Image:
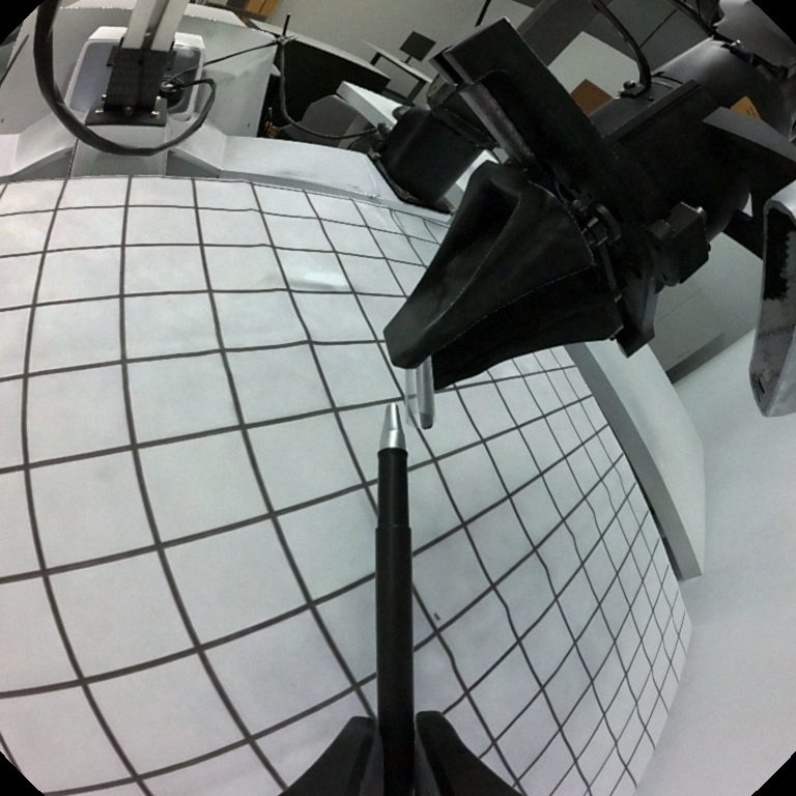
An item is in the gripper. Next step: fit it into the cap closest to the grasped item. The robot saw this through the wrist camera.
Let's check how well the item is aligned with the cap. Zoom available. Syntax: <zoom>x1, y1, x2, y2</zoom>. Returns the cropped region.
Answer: <zoom>300, 340, 450, 490</zoom>
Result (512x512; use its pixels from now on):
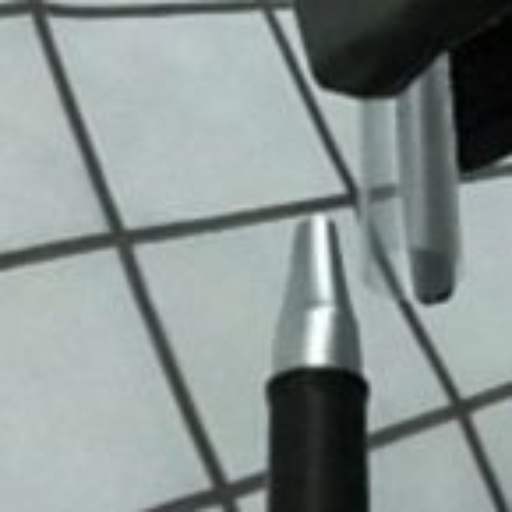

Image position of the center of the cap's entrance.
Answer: (413, 275)

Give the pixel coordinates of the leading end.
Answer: (316, 224)

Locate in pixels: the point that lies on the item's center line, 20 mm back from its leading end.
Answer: (317, 439)

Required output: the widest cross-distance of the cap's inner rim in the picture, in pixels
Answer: 95 px

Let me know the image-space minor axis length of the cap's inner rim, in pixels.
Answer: 50 px

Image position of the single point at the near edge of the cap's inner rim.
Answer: (414, 249)

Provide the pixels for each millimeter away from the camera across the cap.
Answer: 5.6

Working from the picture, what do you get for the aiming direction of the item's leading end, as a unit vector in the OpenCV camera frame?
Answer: [-0.01, -0.85, 0.53]

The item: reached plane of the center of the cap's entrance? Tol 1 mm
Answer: yes

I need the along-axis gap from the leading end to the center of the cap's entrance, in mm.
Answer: 0.4 mm

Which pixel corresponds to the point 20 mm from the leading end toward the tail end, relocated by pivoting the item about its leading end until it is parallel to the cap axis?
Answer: (316, 434)

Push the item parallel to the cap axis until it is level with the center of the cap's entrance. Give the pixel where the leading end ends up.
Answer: (316, 220)

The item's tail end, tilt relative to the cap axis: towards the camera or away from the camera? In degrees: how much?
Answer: away, 3 degrees

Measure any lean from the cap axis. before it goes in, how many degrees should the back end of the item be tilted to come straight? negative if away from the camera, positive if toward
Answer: +3°

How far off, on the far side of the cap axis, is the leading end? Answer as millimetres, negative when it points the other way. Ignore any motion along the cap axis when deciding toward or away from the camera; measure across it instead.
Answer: -9.7

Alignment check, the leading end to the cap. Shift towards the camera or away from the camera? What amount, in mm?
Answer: away, 9.7 mm

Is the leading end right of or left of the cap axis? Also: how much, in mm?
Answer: left, 8.7 mm

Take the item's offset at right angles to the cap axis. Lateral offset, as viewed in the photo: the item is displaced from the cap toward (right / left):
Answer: Left
